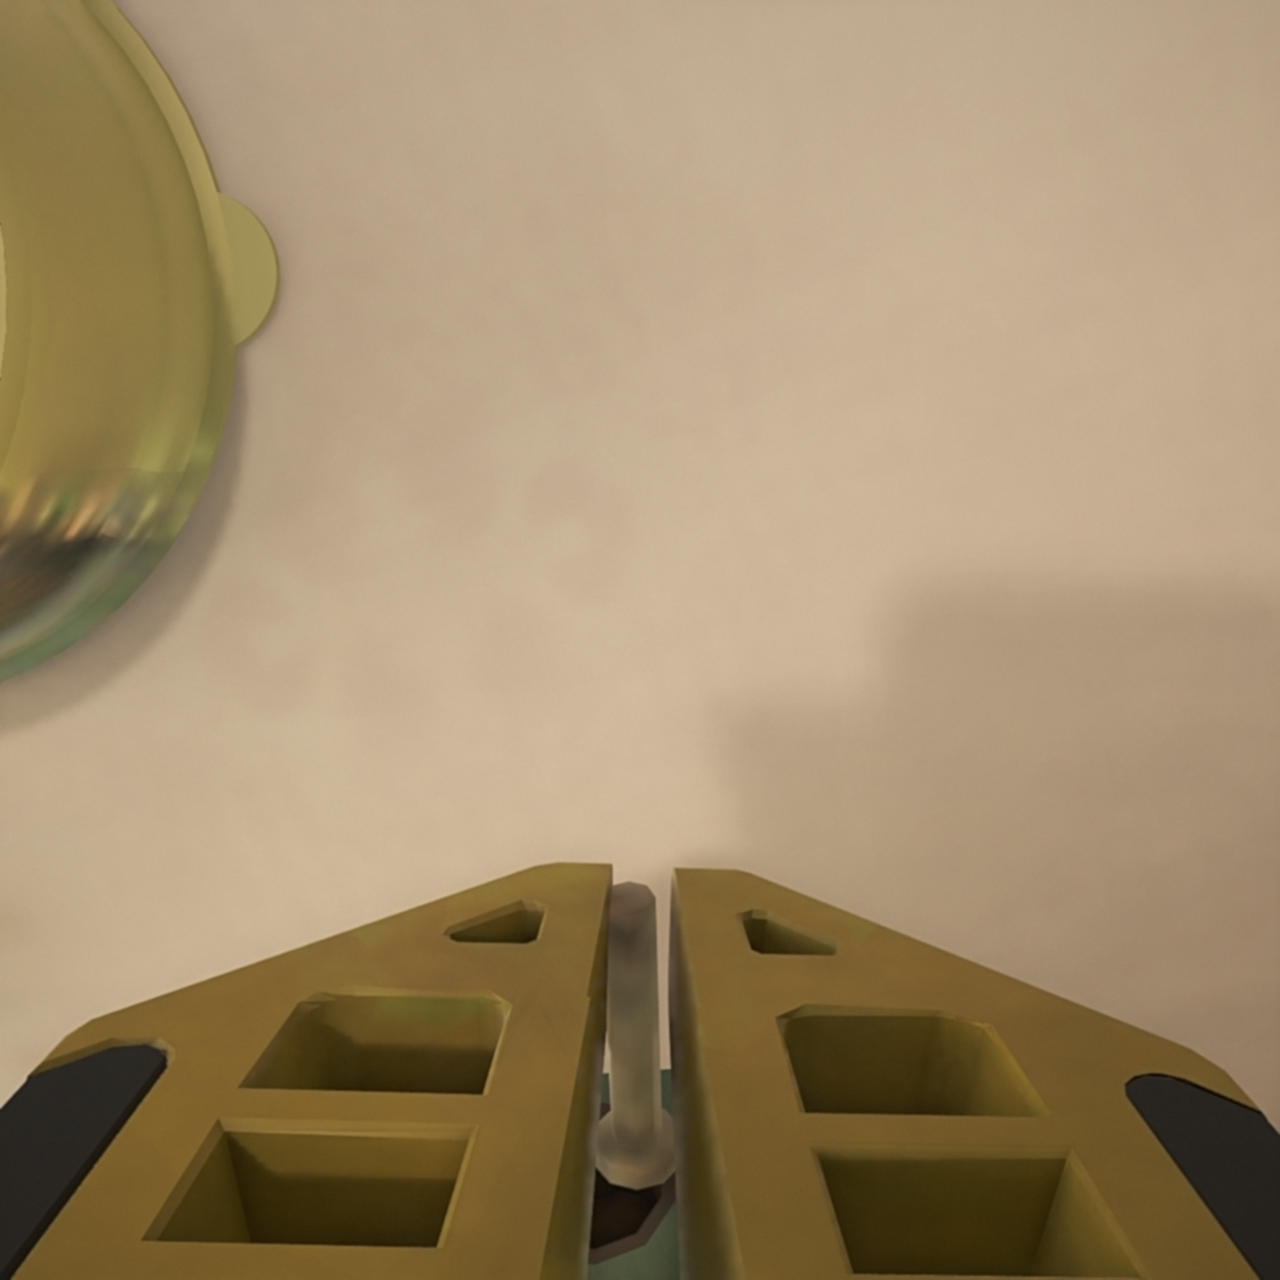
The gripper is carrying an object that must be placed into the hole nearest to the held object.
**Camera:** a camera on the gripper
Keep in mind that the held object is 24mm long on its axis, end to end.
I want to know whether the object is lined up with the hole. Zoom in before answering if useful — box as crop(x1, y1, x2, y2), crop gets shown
crop(400, 640, 1040, 1280)
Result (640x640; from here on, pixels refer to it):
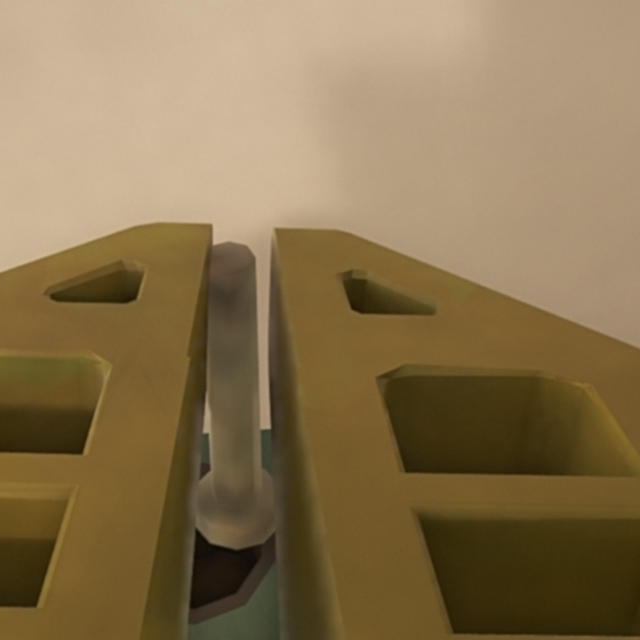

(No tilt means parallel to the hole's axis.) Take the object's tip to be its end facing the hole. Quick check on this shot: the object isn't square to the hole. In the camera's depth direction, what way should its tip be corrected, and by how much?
Away from the camera, 17°

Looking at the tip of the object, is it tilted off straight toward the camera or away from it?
Toward

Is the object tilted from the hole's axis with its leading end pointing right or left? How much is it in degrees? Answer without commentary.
left, 11°

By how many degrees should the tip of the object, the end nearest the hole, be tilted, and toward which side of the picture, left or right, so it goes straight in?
11° to the right

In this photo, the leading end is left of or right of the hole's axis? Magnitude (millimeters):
right, 3.6 mm

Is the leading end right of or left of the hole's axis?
right
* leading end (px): (237, 516)
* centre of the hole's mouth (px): (195, 539)
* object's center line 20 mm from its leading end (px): (230, 303)
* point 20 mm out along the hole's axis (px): (152, 411)
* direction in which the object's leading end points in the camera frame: [0.03, 0.91, 0.42]
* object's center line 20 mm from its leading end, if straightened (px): (199, 381)
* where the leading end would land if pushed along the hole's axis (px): (243, 536)
